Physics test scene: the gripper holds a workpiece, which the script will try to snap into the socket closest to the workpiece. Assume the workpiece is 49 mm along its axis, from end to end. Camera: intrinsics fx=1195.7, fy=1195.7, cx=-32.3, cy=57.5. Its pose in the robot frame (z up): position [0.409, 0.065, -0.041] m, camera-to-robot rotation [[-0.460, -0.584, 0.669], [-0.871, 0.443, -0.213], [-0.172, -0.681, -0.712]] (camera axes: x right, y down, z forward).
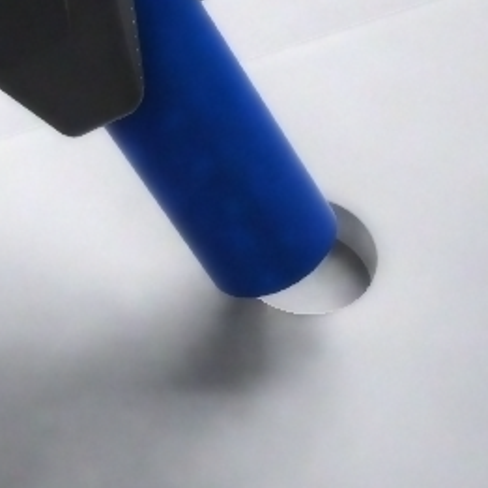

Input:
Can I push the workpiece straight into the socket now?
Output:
Not yet. Tilt the workpiece's back end 28° right and 13° closer to the camera, pivoting on its bottom. Move the workpiece 3.4 mm right and 5.9 mm farther from the camera. Then guide it straight in.
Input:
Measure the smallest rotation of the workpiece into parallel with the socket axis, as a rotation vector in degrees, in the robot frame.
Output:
[14, -27, 0]
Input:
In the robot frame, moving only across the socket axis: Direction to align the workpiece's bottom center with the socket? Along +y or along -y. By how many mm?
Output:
-y, 6.4 mm
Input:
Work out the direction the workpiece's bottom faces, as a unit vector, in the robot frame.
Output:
[-0.45, -0.23, -0.86]
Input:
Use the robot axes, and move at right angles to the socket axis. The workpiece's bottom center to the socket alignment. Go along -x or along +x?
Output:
+x
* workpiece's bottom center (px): (273, 248)
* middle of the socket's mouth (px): (303, 252)
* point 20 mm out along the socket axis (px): (308, 150)
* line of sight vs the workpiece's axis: 53°
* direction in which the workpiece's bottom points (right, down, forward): [0.55, 0.75, 0.36]
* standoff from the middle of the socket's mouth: 9.2 mm
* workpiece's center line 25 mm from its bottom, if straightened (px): (276, 106)
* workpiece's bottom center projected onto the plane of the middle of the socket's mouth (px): (273, 291)
